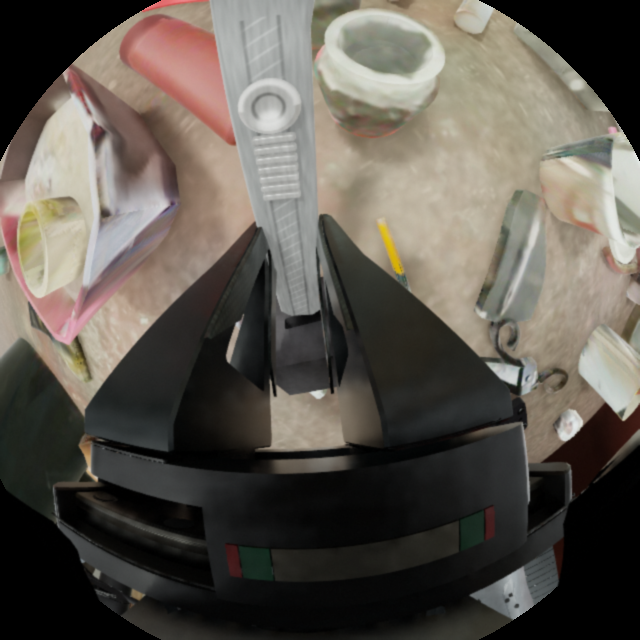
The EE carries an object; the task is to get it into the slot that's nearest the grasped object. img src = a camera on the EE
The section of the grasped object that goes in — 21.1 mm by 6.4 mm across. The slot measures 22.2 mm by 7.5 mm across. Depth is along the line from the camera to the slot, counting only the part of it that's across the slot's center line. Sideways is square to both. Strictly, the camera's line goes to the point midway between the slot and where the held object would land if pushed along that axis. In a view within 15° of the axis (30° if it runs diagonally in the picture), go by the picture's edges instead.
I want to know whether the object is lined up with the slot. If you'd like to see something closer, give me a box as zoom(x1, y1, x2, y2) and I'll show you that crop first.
zoom(180, 190, 360, 370)
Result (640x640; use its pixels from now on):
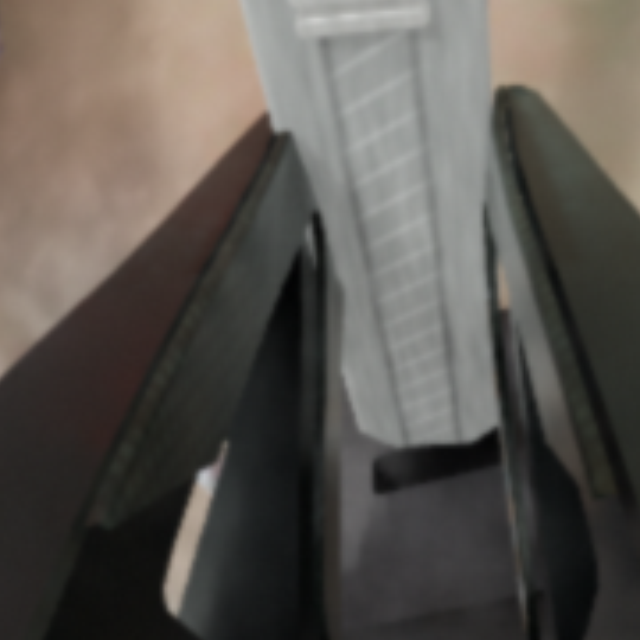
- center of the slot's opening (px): [440, 459]
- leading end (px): [433, 429]
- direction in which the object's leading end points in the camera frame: [0.02, 0.49, 0.87]
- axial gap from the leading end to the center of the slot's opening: 3.3 mm
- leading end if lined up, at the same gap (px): [432, 446]
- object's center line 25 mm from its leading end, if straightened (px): [367, 316]
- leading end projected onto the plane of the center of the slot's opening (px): [441, 442]

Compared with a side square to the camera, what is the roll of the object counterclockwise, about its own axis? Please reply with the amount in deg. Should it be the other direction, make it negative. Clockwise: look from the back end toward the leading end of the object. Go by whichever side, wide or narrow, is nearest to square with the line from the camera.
-6.4

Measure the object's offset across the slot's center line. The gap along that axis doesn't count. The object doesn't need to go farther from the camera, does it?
No, it doesn't.

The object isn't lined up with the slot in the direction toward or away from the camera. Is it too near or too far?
Too far

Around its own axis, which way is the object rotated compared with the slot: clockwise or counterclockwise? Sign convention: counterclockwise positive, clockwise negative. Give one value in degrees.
-2.6

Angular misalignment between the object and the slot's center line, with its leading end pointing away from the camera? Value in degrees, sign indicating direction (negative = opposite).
13.3

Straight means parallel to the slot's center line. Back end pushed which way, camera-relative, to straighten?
Away from the camera.

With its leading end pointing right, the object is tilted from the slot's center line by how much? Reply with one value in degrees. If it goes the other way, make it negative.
-11.0

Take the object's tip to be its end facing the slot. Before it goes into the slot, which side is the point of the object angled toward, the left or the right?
It's angled toward the left.

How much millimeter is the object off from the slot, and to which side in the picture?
1.4 mm to the right
